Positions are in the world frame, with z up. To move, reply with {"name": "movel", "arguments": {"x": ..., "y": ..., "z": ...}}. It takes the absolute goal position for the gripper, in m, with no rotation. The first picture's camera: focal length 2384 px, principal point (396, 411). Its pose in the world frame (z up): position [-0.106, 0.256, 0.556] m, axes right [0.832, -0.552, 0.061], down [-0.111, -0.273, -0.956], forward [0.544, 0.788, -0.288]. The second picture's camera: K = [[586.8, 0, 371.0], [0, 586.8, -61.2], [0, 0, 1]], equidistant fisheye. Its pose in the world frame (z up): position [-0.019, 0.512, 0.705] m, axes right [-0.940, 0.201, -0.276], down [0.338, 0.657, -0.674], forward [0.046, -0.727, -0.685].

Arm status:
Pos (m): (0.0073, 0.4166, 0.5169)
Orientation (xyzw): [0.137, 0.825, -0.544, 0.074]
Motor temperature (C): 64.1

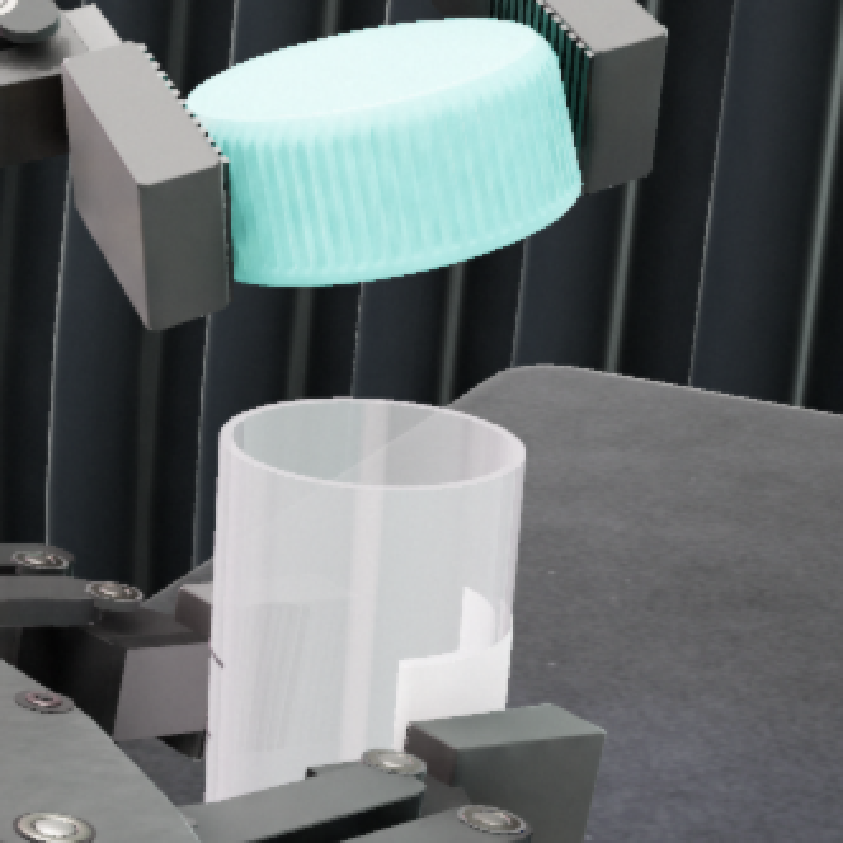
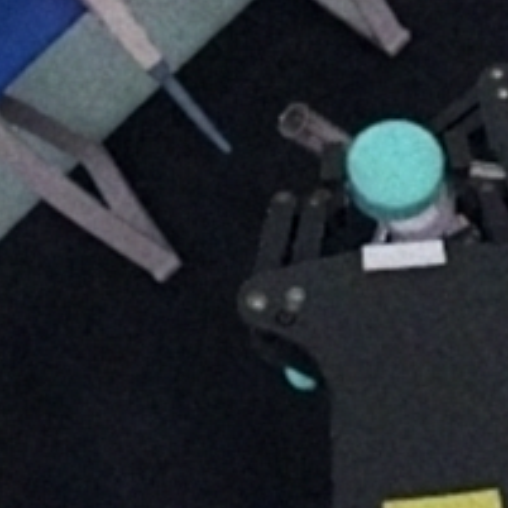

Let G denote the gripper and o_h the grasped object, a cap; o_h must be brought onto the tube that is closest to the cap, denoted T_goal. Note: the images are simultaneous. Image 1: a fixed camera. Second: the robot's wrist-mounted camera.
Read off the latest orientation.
[0.137, 0.825, -0.544, 0.074]
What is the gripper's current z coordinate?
0.5169
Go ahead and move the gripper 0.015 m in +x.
{"name": "movel", "arguments": {"x": 0.0223, "y": 0.4166, "z": 0.5169}}
